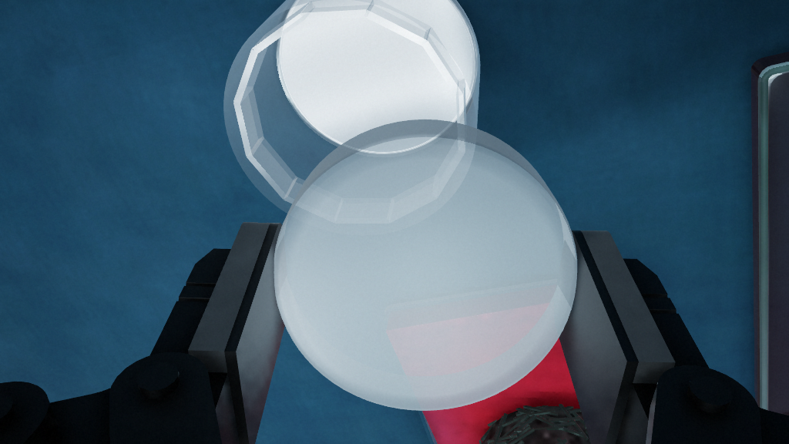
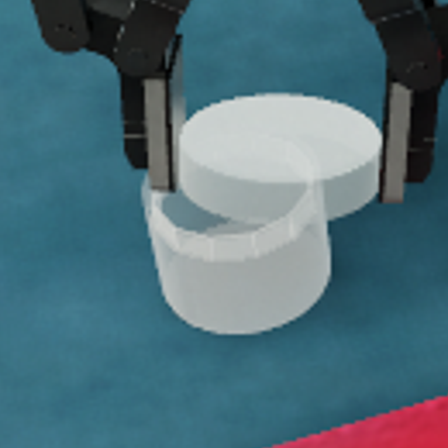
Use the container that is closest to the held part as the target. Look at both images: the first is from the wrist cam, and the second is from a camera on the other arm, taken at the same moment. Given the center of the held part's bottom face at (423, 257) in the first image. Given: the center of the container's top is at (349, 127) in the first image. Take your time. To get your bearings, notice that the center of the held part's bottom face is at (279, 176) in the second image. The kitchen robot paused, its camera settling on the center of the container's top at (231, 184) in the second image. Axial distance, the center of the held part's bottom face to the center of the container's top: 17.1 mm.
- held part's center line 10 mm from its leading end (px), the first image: (424, 280)
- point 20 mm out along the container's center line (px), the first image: (328, 176)
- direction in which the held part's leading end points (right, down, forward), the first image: [0.02, -0.35, 0.93]
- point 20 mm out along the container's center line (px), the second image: (222, 128)
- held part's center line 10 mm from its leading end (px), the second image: (280, 142)
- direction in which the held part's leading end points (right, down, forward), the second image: [-0.12, 0.84, 0.53]
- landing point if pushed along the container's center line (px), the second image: (286, 224)
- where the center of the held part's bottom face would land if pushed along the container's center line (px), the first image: (430, 210)

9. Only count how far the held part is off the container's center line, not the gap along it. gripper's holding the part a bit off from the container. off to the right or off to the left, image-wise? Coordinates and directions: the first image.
to the right

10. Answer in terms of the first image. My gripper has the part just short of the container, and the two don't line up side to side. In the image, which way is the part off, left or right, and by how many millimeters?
Right, 20.8 mm

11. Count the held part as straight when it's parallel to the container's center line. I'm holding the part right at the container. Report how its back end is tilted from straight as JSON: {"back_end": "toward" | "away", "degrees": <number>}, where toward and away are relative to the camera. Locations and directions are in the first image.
{"back_end": "toward", "degrees": 14}

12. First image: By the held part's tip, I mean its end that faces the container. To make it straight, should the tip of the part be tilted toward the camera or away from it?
The tip should be tilted 14° toward the camera.

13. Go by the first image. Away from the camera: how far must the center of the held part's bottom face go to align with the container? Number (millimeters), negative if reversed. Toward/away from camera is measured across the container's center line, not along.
-13.9

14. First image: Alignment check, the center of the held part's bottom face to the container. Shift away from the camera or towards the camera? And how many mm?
13.9 mm towards

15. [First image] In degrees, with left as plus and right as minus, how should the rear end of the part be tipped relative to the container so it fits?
+3°

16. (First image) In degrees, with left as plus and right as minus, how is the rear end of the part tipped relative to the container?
-3°
